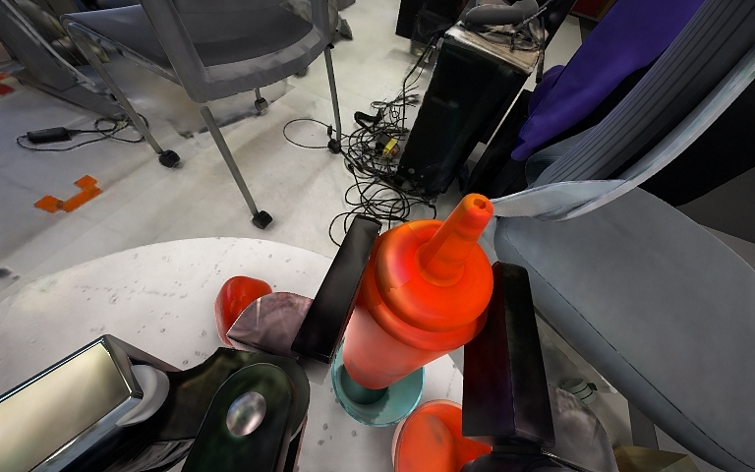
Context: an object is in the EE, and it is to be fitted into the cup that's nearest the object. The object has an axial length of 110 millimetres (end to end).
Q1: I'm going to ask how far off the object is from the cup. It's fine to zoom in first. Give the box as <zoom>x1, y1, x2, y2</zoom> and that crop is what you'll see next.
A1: <zoom>270, 240, 500, 470</zoom>
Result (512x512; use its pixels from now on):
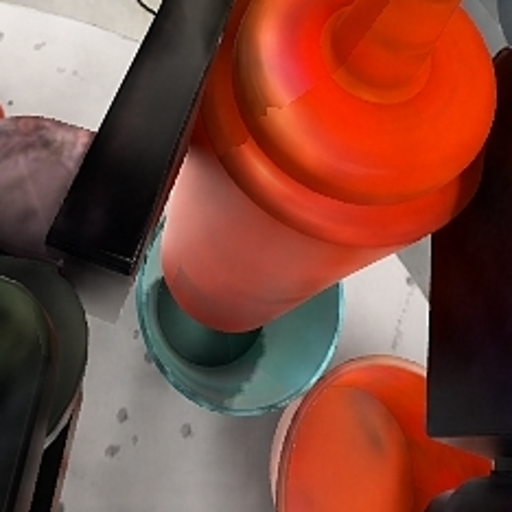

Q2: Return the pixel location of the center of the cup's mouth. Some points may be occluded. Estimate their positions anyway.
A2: x=243, y=287

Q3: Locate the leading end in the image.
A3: x=233, y=247

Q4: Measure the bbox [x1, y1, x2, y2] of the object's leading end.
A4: [160, 174, 303, 332]

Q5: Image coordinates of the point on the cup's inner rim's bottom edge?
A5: x=243, y=413

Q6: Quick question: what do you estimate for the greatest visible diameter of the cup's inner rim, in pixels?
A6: 223 px

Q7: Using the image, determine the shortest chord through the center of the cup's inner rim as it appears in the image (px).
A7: 196 px

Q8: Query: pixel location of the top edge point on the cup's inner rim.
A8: x=242, y=184

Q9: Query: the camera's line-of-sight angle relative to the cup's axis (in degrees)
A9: 10°

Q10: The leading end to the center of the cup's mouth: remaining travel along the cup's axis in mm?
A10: Unclear when looking along the axis: roughly 0 to 8 mm. A side view would settle it.

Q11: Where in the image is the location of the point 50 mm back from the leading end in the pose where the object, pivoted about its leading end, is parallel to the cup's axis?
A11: x=279, y=203

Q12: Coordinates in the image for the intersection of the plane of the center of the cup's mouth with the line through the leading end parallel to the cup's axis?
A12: x=232, y=249

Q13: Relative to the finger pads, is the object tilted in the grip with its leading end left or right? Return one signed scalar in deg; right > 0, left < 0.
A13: -3

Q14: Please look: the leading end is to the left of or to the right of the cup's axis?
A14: left

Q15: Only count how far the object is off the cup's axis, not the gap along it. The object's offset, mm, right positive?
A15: -3 mm

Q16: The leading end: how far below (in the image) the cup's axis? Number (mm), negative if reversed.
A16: -8

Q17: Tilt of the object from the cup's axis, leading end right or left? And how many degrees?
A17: left, 1°

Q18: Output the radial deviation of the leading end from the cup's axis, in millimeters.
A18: 8 mm
